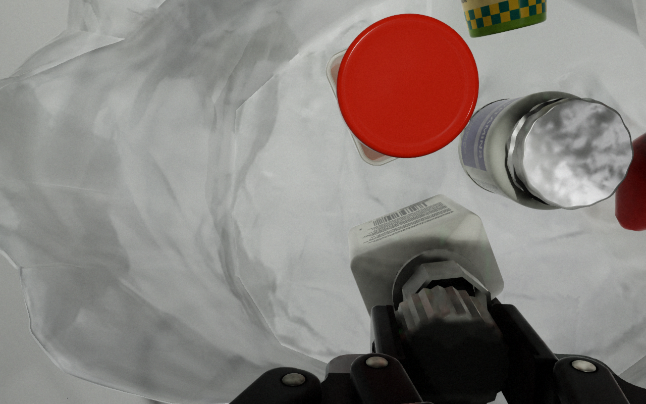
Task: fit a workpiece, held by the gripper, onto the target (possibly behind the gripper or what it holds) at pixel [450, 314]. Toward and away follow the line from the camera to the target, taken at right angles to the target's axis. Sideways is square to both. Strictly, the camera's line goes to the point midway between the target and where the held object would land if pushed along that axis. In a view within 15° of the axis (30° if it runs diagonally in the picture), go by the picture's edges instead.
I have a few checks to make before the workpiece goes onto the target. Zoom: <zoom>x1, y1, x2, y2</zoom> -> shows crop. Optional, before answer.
<zoom>330, 184, 550, 404</zoom>
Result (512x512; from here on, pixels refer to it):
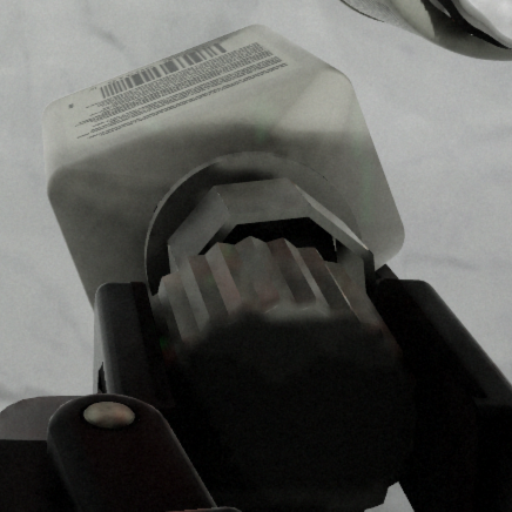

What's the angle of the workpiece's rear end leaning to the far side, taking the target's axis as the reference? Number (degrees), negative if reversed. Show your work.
Leading end at (254, 352)
10 mm back along its center line: (270, 389)
If it were straight, that would be at (269, 383)
The difference has a component of 5.7 px to the far side
At about 7.67 px/mm, that's 5.7 / 7.67 = 0.7 mm
Its rear end leans asin(0.7 / 10) = 4° that way, so its leading end points to the near side
Answer: 4

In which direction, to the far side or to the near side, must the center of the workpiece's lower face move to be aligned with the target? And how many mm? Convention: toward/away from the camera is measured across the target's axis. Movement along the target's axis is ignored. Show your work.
Leading end at (254, 352), target at (280, 304)
Gap along the axis ≈ 2.0 mm
Pushed straight on, it lands at (252, 347)
Its miss has a component of 26.0 px to the far side
Scale that way ≈ 7.18 px/mm
Offset = 26.0 / 7.18 = 3.6 mm
Answer: 3.6 mm to the near side

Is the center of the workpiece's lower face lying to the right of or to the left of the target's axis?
Left

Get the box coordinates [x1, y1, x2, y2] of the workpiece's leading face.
[130, 235, 380, 465]

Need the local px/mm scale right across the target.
7.5
